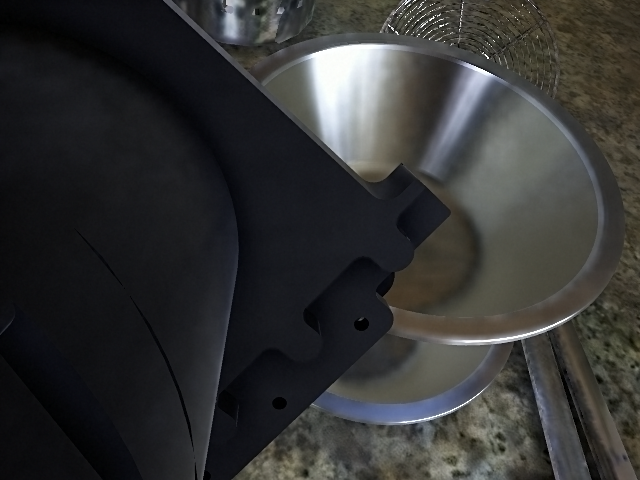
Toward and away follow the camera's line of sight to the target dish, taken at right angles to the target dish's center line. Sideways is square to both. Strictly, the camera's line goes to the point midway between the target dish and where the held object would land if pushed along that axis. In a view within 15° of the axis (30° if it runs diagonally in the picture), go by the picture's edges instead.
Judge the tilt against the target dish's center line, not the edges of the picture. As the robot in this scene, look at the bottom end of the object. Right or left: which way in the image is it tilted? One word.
right
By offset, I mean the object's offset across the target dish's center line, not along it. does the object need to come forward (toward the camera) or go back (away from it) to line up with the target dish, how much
back, 6.4 mm
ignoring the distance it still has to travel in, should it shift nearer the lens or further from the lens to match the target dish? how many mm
further from the lens, 6.4 mm
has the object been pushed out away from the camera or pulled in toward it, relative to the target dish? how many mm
pulled in toward the camera, 6.4 mm
